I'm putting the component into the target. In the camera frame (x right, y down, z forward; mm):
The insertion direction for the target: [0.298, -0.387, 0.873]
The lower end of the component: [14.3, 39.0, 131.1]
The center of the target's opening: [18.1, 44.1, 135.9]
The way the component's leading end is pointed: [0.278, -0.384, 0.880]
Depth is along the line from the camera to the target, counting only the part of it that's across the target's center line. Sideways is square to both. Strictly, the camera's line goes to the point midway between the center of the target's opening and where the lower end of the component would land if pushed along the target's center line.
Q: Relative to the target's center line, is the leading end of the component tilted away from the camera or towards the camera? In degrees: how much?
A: 1° away
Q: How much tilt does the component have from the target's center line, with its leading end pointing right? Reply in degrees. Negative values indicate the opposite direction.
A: -1
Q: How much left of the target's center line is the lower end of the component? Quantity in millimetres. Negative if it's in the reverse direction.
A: 4.0
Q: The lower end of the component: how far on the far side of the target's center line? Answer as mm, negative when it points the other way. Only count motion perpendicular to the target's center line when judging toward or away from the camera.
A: -6.0
